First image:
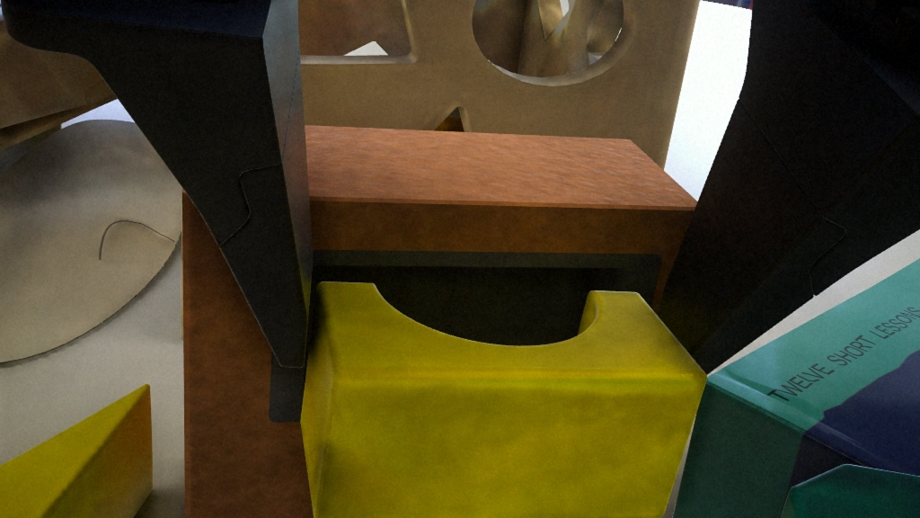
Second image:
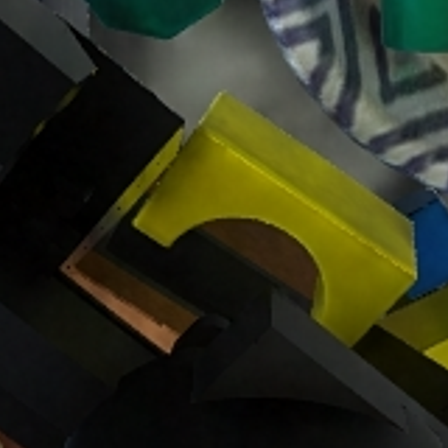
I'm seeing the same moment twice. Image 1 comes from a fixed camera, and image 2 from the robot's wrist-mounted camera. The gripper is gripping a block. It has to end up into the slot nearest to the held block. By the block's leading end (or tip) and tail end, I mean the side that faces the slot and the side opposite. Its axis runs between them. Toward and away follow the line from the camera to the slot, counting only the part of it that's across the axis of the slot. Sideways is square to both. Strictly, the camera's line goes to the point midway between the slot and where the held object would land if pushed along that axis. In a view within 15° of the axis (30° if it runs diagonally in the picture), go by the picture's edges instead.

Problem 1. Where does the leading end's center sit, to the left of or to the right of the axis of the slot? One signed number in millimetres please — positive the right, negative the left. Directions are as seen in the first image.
-0.4
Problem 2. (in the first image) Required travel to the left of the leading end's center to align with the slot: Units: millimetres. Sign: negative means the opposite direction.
-0.4
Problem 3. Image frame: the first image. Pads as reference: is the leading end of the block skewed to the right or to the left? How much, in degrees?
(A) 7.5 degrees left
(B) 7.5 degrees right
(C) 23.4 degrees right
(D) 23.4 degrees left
A
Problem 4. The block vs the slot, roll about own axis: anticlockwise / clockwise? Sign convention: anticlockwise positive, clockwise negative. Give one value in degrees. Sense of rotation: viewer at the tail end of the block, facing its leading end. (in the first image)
-2.6
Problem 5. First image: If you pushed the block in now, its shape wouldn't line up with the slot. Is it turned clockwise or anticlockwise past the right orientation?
It's turned clockwise past it.
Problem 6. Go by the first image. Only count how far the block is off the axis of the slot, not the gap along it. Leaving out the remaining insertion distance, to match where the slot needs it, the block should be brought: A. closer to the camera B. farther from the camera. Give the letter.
B
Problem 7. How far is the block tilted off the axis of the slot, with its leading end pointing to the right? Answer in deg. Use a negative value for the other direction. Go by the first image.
-1.5
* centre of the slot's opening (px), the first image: (466, 338)
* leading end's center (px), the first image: (471, 354)
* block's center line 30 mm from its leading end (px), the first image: (516, 452)
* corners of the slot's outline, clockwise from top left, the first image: (309, 264), (630, 268), (602, 401), (302, 408)
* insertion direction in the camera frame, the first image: [-0.20, -0.43, 0.88]
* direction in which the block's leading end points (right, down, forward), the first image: [-0.23, -0.43, 0.88]
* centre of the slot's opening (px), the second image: (221, 283)
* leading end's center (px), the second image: (247, 265)
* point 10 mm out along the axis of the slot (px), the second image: (243, 257)
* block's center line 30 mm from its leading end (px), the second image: (317, 179)
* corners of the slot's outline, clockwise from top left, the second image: (135, 191), (317, 310), (313, 380), (104, 249)
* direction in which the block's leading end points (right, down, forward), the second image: [-0.55, 0.70, 0.45]
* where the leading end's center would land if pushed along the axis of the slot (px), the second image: (225, 291)
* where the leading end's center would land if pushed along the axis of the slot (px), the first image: (460, 327)
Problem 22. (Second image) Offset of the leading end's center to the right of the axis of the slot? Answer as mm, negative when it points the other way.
2.1
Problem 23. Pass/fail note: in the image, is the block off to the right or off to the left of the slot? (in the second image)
Off to the right
